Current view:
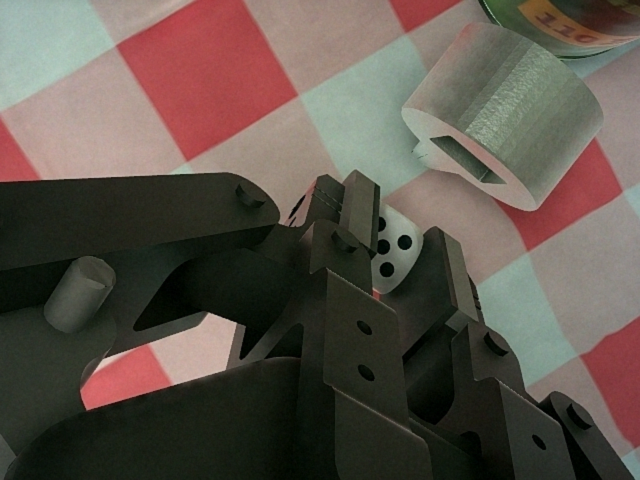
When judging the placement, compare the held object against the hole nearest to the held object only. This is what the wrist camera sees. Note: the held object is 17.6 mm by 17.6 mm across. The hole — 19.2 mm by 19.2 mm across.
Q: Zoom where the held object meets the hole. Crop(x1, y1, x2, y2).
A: crop(330, 10, 640, 320)
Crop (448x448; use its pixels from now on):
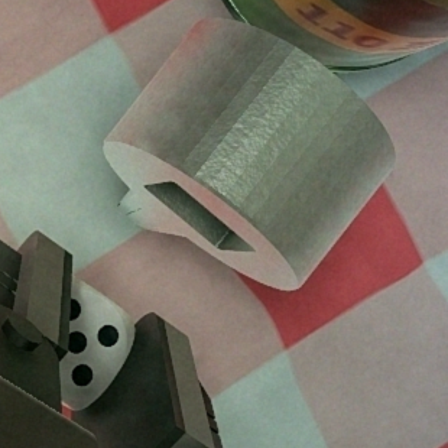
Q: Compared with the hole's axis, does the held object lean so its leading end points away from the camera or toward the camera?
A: Away
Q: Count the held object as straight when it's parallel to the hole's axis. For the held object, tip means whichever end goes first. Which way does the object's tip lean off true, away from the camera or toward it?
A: Away
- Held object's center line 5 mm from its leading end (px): [74, 320]
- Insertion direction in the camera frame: [0.62, -0.79, -0.01]
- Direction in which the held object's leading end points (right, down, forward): [0.55, -0.83, 0.06]
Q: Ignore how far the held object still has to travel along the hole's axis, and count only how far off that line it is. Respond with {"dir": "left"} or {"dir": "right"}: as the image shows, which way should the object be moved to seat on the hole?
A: {"dir": "right"}
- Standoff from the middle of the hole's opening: 23.6 mm
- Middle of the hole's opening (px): [197, 217]
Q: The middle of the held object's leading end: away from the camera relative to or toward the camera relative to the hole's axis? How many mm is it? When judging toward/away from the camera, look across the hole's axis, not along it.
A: Toward, 13.5 mm
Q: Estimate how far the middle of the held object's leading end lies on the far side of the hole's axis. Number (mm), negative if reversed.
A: -13.5
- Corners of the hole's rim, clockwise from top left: [141, 185], [173, 180], [258, 252], [218, 250]
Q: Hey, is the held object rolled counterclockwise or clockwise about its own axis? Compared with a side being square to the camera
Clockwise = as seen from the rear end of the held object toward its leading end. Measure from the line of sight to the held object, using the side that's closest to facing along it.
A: Clockwise
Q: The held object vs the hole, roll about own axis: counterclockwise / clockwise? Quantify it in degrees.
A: Clockwise, 1°
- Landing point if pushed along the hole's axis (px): [179, 182]
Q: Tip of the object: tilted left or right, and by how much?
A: Left by 5°
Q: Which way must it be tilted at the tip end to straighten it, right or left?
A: right
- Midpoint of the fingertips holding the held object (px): [71, 344]
